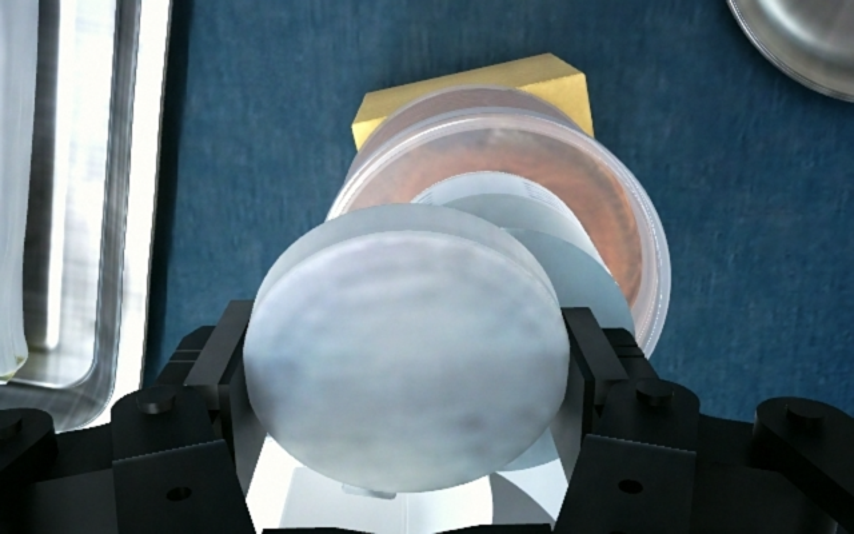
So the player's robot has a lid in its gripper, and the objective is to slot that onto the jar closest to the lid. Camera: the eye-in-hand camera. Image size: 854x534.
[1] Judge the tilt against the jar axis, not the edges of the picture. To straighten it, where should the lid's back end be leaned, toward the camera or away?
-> It should be leaned toward the camera.
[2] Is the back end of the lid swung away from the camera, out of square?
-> Yes
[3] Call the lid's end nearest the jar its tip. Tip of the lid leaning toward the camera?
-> Yes
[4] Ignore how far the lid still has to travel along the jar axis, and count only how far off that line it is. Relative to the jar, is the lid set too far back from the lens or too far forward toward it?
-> Too far forward toward the lens, 8 mm.
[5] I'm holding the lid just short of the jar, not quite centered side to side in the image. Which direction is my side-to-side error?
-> Leftward.
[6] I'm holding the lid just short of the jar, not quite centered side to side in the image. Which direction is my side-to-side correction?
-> Rightward.
